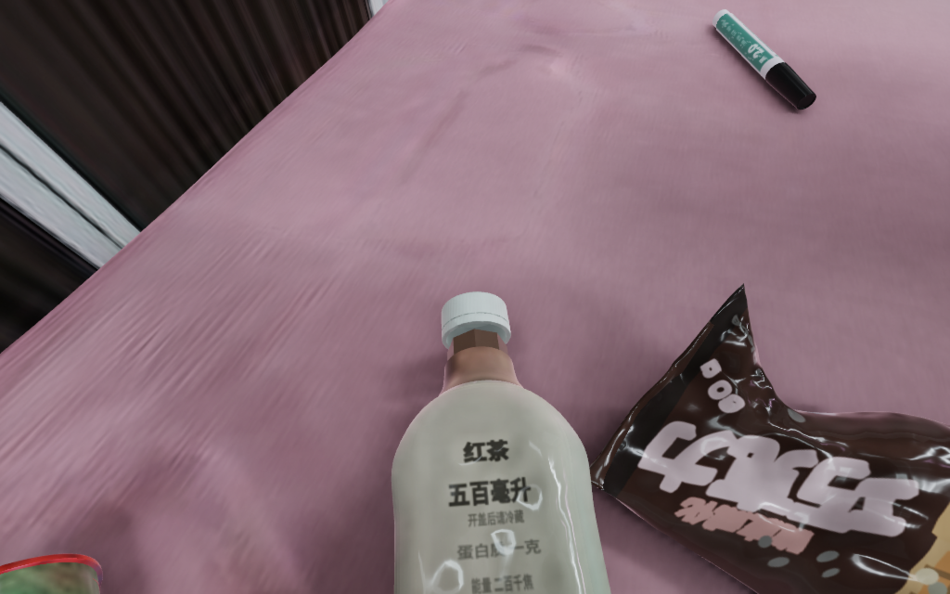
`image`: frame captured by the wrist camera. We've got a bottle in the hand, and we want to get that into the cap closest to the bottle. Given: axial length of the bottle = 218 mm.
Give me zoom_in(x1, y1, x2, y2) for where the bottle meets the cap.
zoom_in(350, 230, 640, 520)
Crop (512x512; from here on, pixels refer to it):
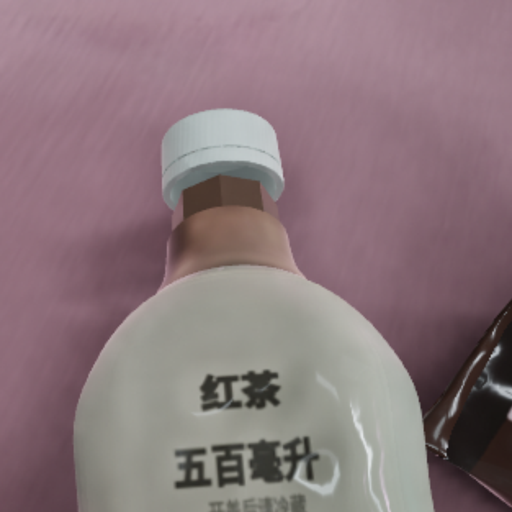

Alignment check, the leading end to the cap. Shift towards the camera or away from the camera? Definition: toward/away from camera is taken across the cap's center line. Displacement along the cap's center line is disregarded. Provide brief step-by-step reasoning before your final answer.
Leading end at (224, 210), cap at (223, 192)
Gap along the axis ≈ 7.1 mm
Pushed straight in, it lands at (222, 185)
Its miss has a component of 7.3 px towards the camera
Scale that way ≈ 1.95 px/mm
Offset = 7.3 / 1.95 = 3.7 mm
Answer: Away

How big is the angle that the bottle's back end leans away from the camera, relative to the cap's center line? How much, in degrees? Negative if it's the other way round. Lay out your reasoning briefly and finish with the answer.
If it were straight, the bottle would be seen about 62° from end-on
It's seen about 49° from end-on
Its back end leans 62 - 49 = 13° towards the camera, so its leading end points away from the camera
Answer: -13
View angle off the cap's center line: 61°
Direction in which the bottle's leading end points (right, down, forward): [-0.07, -0.66, 0.75]
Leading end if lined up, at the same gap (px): (225, 217)
